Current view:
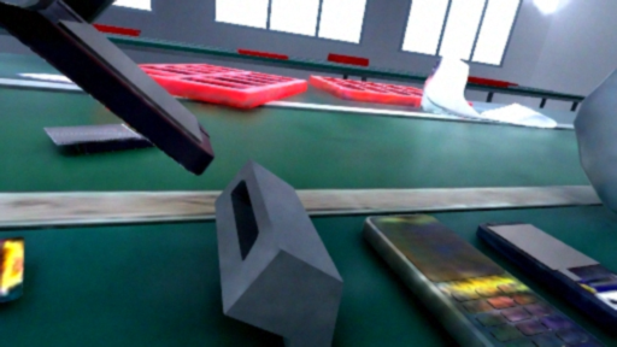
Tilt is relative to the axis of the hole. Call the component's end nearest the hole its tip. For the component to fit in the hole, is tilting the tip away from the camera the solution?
No
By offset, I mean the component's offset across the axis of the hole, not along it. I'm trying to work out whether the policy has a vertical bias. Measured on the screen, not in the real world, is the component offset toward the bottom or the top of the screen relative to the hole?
Top
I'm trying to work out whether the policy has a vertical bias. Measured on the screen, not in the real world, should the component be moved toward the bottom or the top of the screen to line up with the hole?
Bottom
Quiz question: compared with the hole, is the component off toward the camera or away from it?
Away from it
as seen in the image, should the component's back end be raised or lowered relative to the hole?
it should be lowered.
